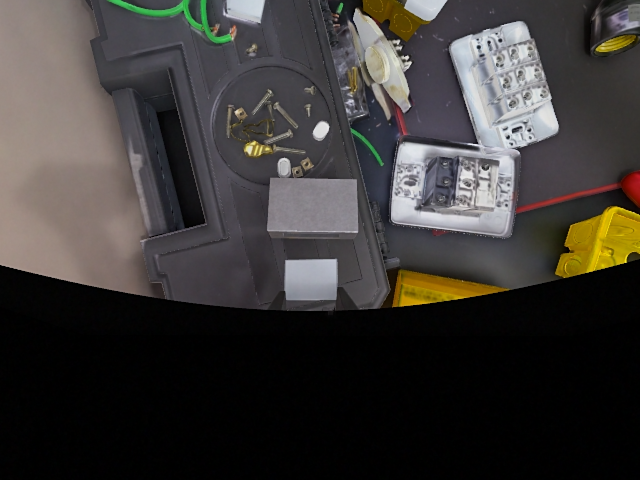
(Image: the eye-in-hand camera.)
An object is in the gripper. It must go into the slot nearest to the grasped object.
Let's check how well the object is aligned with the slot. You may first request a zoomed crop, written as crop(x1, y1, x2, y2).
crop(230, 200, 350, 320)
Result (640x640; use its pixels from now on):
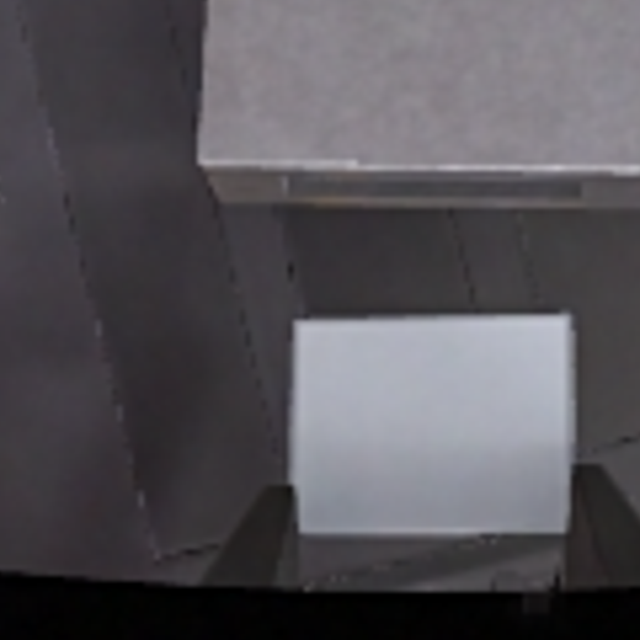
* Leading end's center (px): (432, 319)
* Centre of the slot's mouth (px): (434, 189)
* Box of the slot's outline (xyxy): [280, 177, 588, 199]
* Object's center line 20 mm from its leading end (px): (431, 525)
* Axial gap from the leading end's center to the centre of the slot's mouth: 15 mm
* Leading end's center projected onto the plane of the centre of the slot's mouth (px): (435, 176)

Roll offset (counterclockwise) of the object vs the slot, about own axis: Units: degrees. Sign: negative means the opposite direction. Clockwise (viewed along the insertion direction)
7

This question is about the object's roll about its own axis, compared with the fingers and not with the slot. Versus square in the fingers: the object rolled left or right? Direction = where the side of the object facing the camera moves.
Left

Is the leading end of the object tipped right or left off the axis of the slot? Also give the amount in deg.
Left, 1 degree

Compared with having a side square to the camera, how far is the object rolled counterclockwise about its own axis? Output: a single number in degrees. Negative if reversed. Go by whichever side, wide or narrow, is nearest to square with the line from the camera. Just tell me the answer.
7
